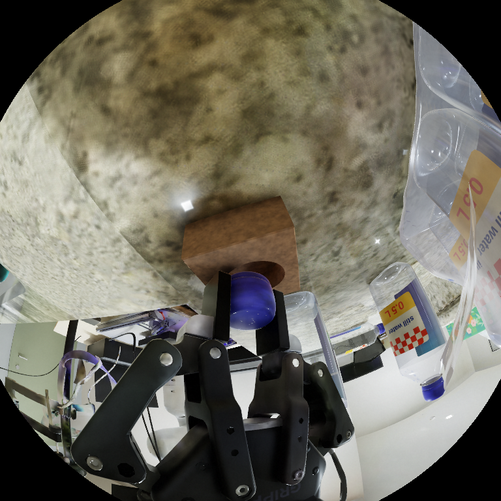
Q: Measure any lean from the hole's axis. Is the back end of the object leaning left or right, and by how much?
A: Left, 3°
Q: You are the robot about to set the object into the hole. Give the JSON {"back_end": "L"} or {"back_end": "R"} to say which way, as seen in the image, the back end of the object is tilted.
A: {"back_end": "L"}
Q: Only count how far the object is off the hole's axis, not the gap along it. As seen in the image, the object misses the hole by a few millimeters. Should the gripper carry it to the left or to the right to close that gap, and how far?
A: To the right, 6.8 mm
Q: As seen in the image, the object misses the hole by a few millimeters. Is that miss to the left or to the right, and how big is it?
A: To the left, 6.8 mm
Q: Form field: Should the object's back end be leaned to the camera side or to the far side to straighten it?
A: The back end should be leaned 9° to the far side.
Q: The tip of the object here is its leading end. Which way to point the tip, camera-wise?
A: Toward the camera.
